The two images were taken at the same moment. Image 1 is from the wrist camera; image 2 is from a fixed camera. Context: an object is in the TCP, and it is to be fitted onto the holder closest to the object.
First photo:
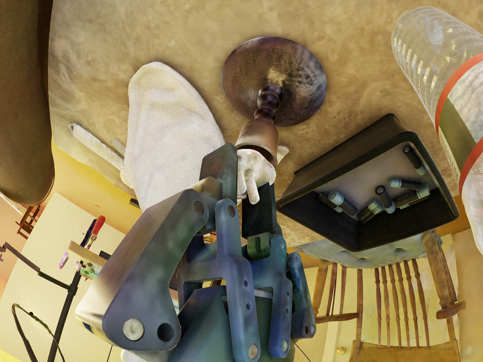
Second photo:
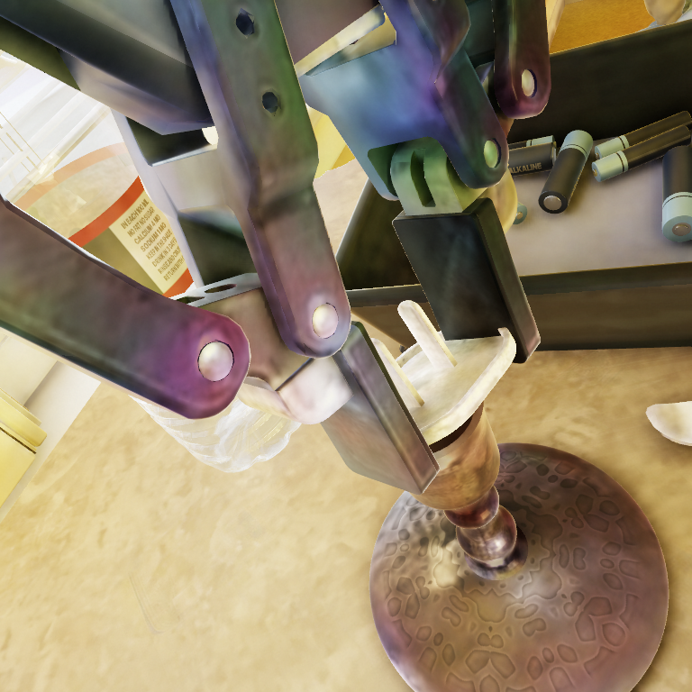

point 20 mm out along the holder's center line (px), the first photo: [246, 186]
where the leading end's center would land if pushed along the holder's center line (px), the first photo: [246, 163]
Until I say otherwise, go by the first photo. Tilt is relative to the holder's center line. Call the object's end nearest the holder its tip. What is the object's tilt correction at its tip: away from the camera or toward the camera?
The tip needs 11° toward the camera.
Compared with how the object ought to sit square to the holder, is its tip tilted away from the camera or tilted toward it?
Away from the camera
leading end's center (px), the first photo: [243, 174]
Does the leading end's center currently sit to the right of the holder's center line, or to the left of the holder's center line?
left
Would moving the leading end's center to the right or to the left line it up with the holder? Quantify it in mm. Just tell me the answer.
right, 4 mm
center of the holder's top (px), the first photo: [253, 160]
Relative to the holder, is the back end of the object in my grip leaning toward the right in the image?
Yes
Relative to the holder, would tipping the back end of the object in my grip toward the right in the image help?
No
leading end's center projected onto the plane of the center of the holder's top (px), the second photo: [444, 412]
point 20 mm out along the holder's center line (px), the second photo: [391, 353]
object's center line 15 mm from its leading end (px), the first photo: [247, 192]
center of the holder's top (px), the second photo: [420, 408]
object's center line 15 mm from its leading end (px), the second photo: [397, 335]
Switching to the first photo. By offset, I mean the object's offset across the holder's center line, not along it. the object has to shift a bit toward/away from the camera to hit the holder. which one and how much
toward, 5 mm
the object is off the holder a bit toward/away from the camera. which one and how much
away, 5 mm
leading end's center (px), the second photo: [433, 389]
